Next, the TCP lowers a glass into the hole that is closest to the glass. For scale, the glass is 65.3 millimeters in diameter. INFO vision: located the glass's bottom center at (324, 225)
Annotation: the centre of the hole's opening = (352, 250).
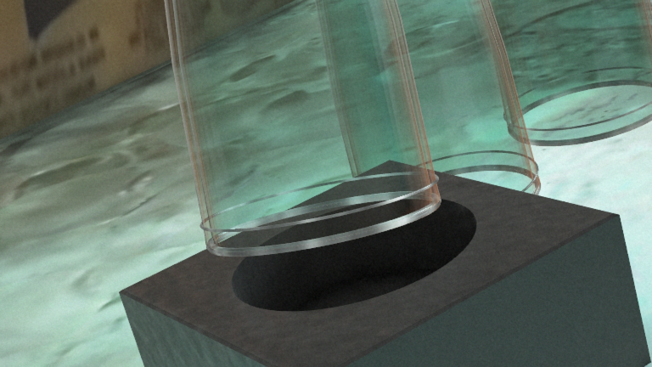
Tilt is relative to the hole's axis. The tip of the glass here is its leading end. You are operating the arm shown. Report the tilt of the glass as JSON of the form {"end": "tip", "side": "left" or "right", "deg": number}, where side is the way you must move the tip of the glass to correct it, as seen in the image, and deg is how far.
{"end": "tip", "side": "right", "deg": 4}

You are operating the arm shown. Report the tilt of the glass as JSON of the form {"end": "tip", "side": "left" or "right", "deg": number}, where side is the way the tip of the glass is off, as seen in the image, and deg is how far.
{"end": "tip", "side": "left", "deg": 4}

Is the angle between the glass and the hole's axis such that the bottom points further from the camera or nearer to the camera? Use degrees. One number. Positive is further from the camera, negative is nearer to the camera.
-12

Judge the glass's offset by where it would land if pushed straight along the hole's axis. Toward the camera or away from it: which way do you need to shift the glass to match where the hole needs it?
Toward

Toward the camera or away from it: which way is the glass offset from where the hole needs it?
Away

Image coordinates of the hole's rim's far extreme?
(340, 208)

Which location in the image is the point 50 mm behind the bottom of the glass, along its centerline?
(287, 43)

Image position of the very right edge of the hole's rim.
(474, 215)

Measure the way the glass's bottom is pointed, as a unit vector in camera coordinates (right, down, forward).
[0.20, 0.97, 0.13]

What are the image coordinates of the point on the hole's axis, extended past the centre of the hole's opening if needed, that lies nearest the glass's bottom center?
(345, 225)

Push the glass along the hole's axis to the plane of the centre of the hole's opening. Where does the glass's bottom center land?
(331, 250)
